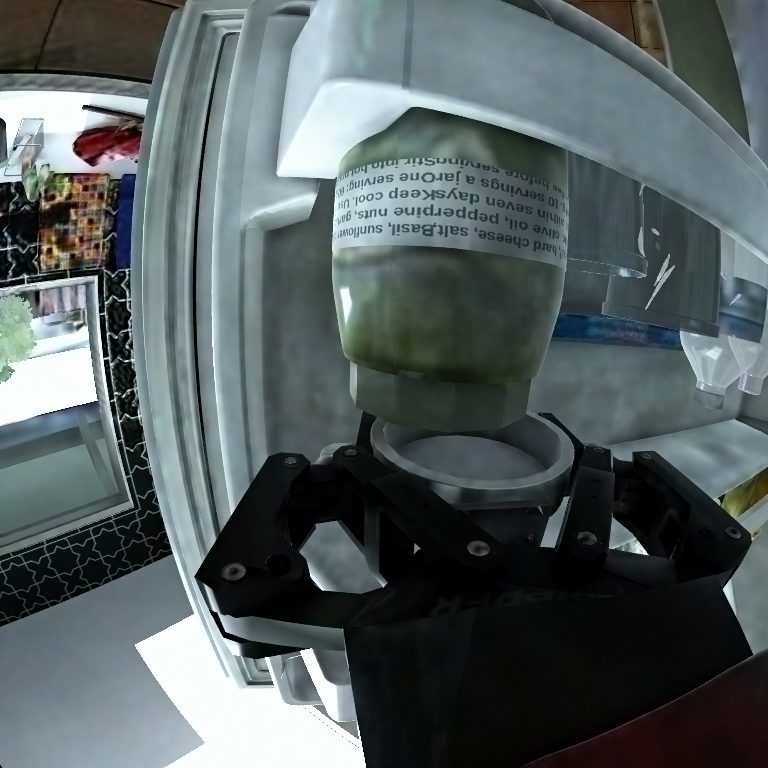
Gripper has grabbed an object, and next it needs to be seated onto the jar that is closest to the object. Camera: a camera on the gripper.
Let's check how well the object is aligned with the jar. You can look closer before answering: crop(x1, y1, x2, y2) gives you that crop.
crop(250, 270, 720, 740)
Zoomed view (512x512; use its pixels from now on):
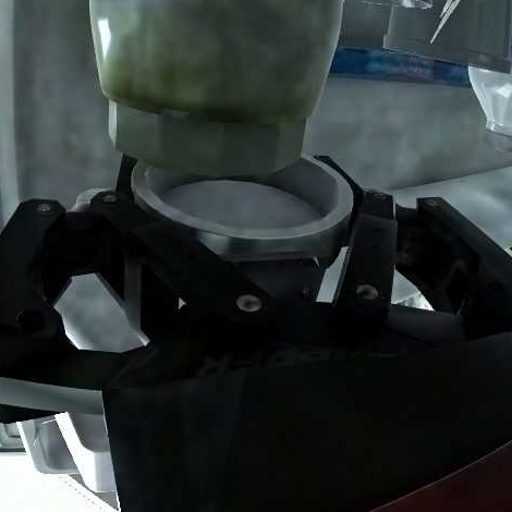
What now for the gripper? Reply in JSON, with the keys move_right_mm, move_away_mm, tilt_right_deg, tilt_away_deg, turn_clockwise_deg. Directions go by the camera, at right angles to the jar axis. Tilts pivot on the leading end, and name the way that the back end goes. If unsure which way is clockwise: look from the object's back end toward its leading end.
{"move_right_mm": -14.9, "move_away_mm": 11.0, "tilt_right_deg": -1, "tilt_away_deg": -1, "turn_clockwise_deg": 0}
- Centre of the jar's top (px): (205, 139)
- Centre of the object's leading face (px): (244, 176)
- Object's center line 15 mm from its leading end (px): (238, 215)
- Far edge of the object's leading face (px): (243, 140)
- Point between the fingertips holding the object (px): (224, 168)
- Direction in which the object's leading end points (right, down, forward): [0.03, -0.95, -0.30]
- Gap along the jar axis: 7.8 mm
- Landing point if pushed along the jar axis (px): (247, 154)
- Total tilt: 1.5 deg
